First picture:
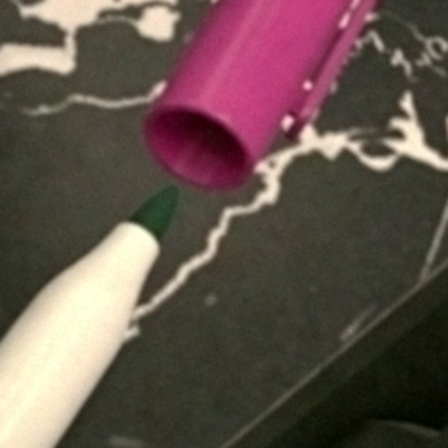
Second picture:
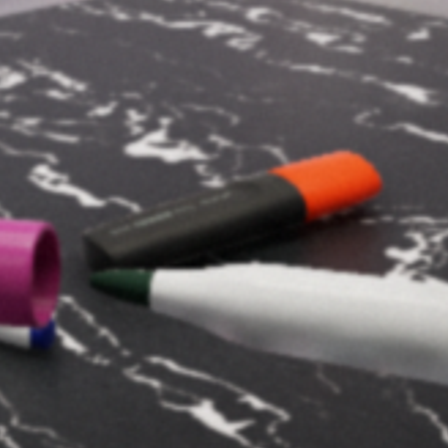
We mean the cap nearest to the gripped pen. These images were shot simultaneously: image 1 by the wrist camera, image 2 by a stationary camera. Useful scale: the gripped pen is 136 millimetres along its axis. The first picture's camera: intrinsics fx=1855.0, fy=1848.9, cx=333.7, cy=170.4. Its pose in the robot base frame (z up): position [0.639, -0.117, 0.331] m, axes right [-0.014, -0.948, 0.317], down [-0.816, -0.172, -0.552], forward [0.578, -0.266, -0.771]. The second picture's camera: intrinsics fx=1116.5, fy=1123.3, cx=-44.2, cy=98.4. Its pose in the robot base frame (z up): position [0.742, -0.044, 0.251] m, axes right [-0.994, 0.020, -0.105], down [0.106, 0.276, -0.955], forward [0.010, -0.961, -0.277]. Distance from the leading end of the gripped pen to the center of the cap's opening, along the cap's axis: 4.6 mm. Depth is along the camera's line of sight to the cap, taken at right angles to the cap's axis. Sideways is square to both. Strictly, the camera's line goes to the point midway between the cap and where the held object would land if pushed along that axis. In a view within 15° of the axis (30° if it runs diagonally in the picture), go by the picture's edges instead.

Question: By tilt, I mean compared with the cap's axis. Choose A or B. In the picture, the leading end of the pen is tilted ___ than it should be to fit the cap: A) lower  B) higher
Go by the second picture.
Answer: B
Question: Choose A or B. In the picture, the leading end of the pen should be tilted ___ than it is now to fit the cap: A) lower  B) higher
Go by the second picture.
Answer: A
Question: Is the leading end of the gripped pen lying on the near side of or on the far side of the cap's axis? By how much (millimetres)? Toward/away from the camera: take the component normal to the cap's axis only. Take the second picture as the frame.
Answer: Far side, 0.1 mm
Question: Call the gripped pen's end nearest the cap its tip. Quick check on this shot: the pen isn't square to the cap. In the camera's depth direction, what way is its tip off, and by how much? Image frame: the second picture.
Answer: Away from the camera, 3°
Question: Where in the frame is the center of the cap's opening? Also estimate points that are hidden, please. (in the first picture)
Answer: [197, 148]
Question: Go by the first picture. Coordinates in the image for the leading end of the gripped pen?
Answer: [176, 186]
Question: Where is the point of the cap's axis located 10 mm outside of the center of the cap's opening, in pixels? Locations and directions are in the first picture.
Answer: [150, 228]
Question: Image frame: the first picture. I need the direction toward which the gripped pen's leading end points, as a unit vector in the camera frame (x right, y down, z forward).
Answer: [0.43, -0.67, 0.60]
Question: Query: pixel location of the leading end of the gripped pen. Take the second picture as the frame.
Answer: [89, 280]
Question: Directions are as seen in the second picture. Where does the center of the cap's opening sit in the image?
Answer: [45, 275]
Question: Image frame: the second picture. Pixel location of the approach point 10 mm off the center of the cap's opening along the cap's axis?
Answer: [142, 283]
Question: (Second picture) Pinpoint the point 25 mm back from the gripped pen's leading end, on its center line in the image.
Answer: [349, 319]
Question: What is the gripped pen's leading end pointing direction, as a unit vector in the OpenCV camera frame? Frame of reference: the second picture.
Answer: [-0.90, -0.07, 0.44]
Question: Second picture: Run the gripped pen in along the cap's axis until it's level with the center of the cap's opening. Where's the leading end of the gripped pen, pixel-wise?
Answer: [46, 276]
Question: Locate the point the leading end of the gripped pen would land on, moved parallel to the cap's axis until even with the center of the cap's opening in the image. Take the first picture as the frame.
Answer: [197, 150]
